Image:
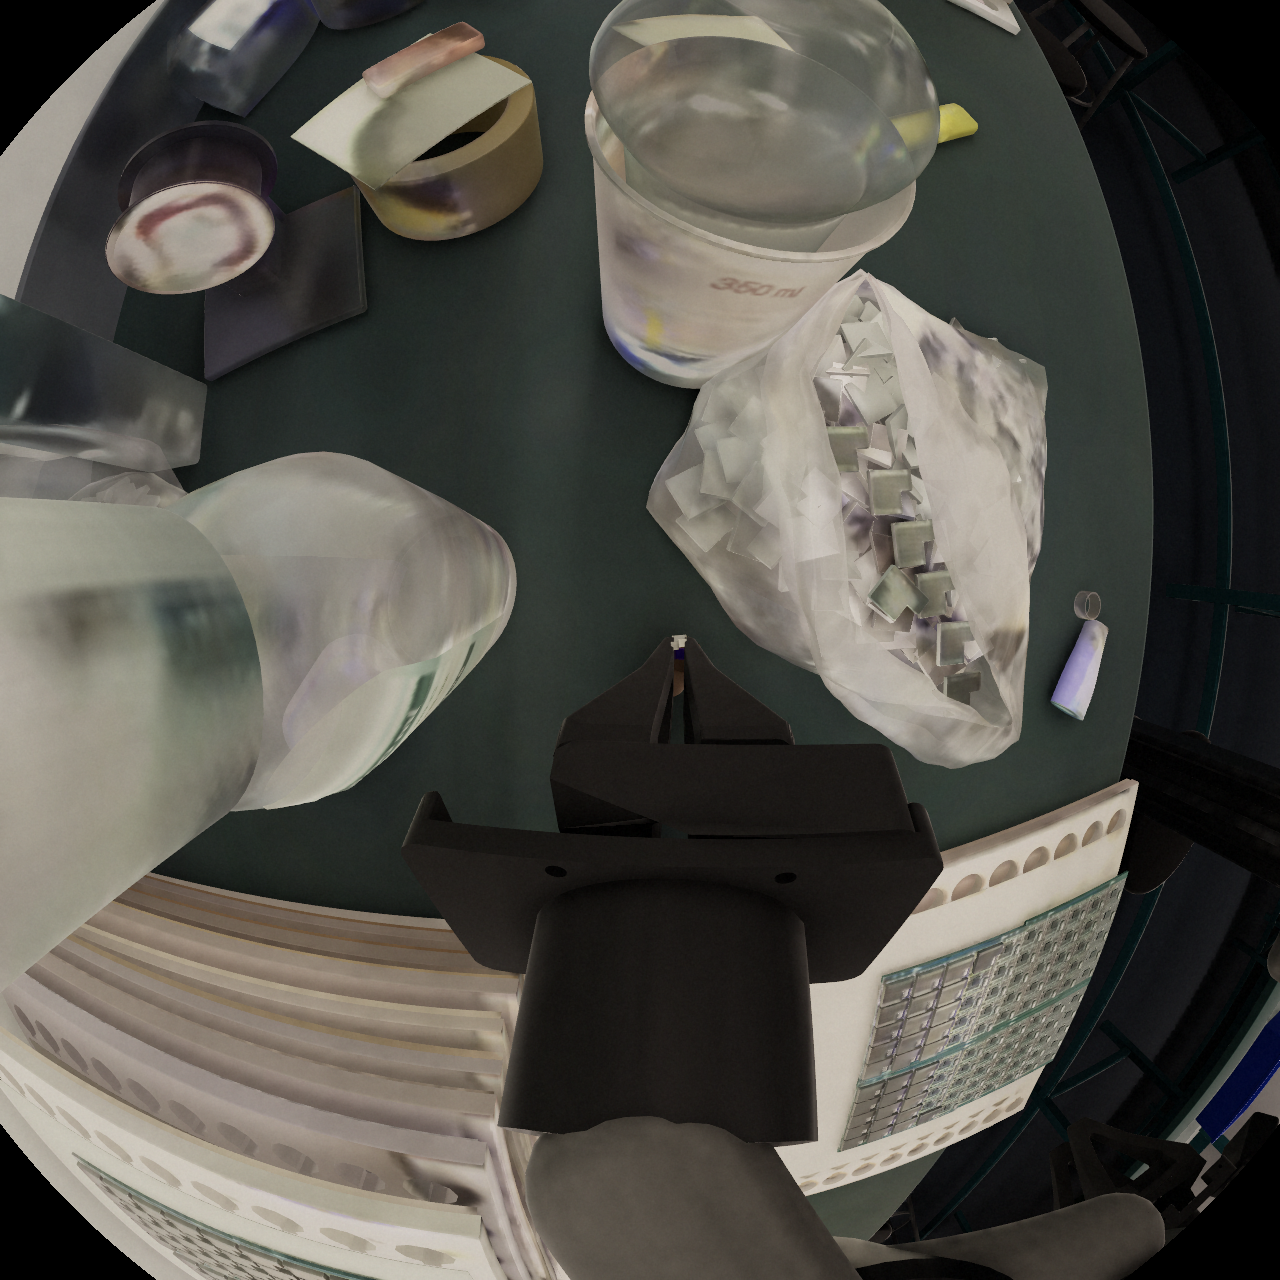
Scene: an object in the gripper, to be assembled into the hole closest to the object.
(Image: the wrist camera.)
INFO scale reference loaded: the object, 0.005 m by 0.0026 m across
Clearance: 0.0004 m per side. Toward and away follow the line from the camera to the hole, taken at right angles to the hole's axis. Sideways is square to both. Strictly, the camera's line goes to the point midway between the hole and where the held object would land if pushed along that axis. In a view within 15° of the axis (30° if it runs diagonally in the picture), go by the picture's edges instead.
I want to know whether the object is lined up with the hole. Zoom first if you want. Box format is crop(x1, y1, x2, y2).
crop(640, 560, 750, 670)
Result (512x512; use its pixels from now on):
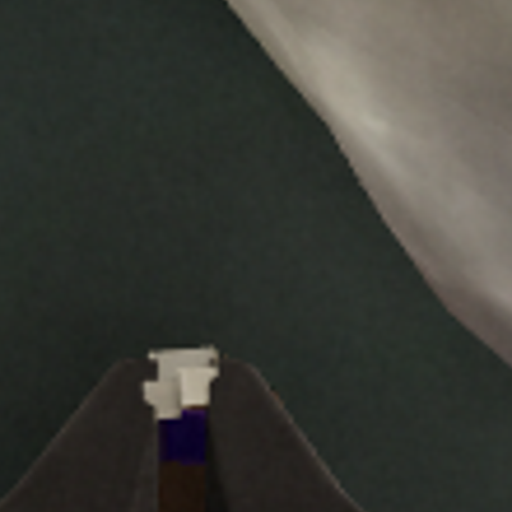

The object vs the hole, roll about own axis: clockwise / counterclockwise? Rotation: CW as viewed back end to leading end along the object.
Counterclockwise

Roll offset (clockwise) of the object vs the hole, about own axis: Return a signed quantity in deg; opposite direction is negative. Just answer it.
-7

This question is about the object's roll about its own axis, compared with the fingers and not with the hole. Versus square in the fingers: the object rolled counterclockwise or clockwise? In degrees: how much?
6° counterclockwise

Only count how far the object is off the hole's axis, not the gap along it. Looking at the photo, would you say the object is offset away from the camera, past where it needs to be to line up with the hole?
Yes

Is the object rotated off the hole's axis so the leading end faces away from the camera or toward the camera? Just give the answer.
Away

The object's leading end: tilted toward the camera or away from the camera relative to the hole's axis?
Away
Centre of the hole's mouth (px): (205, 437)
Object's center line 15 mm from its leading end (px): (181, 389)
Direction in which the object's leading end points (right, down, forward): [0.08, -0.10, 0.99]
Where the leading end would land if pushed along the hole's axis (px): (167, 399)
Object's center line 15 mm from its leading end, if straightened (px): (220, 292)
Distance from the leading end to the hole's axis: 4.2 mm
